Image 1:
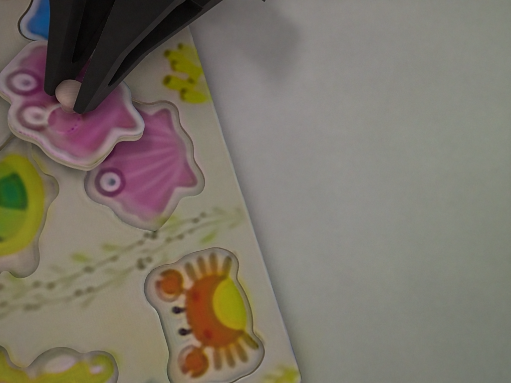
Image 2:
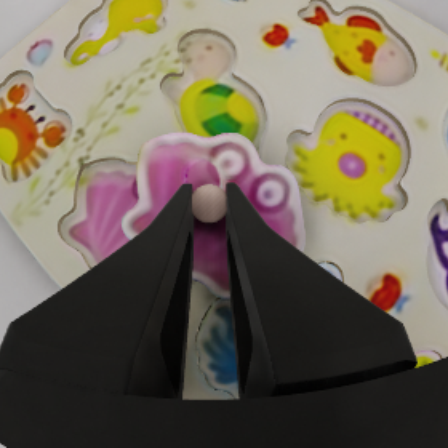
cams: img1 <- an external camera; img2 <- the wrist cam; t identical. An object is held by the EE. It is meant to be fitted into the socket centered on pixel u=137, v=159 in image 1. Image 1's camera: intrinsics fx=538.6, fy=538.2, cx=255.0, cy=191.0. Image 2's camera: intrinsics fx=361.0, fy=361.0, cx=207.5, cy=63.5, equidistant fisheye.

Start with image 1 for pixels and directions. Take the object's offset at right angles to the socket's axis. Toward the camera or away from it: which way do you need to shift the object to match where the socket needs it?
Toward
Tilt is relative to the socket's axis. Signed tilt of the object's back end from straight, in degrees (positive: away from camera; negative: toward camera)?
+17°
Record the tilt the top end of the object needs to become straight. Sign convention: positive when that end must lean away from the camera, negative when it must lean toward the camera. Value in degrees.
-17°
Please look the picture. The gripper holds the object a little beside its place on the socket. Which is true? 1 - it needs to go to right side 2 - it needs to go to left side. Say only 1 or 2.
1
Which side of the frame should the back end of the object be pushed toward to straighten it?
Left
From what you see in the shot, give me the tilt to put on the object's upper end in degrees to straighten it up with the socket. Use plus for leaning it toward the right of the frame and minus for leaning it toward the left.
-11°
